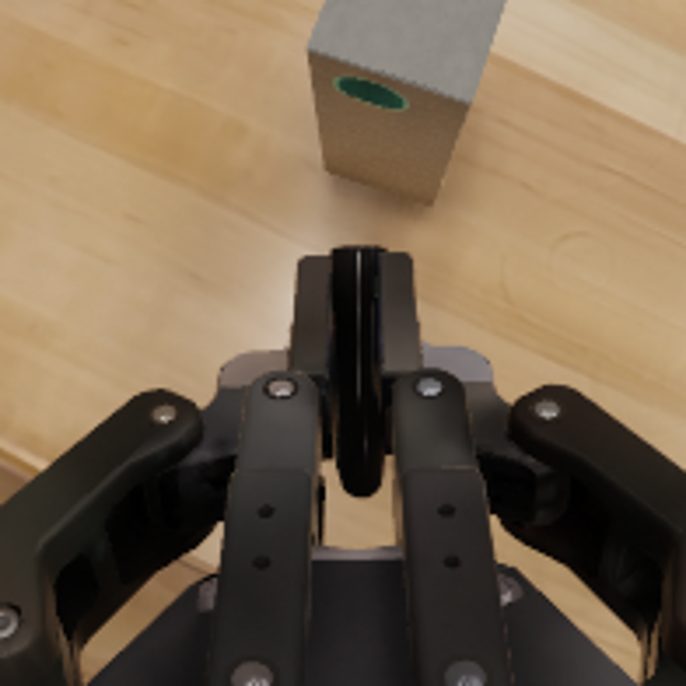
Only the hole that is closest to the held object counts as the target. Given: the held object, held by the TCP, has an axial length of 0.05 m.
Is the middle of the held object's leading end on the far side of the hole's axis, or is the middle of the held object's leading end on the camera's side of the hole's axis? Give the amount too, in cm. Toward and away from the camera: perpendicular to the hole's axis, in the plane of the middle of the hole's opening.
Hard to tell from this view: somewhere between 0.8 cm to the camera's side and 0.3 cm to the far side. A closer look or another angle would help.

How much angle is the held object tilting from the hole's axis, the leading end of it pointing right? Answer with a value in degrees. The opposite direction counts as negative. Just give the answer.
-20

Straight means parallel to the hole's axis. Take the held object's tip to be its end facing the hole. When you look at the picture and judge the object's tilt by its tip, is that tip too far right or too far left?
The tip is too far left.
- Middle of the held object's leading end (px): (357, 248)
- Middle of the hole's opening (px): (369, 93)
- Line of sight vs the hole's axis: 74°
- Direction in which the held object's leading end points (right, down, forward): [-0.02, -0.99, 0.10]
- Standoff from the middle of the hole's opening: 3.2 cm
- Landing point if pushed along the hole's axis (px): (407, 107)
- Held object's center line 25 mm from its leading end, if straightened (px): (317, 365)
